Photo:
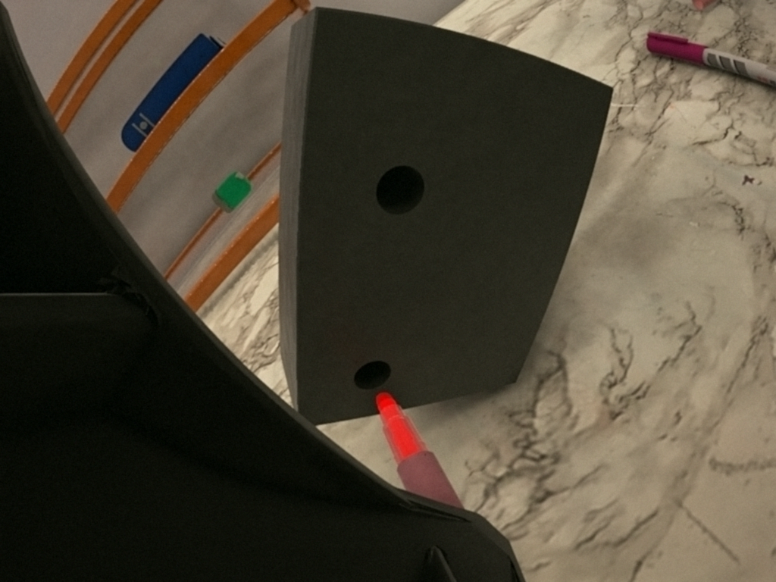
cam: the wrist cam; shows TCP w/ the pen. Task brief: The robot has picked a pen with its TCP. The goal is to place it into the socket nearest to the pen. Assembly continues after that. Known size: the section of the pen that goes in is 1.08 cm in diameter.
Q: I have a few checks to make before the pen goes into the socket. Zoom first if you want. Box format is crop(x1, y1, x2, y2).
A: crop(260, 330, 470, 540)
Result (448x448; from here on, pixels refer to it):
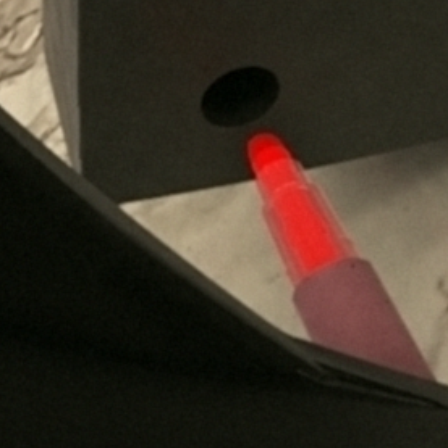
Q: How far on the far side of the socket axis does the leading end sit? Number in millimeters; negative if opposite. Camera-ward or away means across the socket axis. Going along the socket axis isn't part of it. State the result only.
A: 6
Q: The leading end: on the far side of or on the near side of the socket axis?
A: Far side
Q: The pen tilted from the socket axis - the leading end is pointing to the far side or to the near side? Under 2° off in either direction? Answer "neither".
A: neither
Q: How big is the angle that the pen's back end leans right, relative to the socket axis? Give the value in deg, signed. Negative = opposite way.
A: 0
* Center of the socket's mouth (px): [240, 97]
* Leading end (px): [259, 137]
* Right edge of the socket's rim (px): [278, 79]
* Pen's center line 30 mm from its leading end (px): [345, 308]
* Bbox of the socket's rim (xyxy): [200, 66, 279, 127]
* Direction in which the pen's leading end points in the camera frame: [-0.35, -0.52, 0.78]
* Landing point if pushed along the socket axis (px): [253, 123]
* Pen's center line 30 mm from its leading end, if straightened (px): [346, 308]
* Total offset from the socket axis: 6 mm
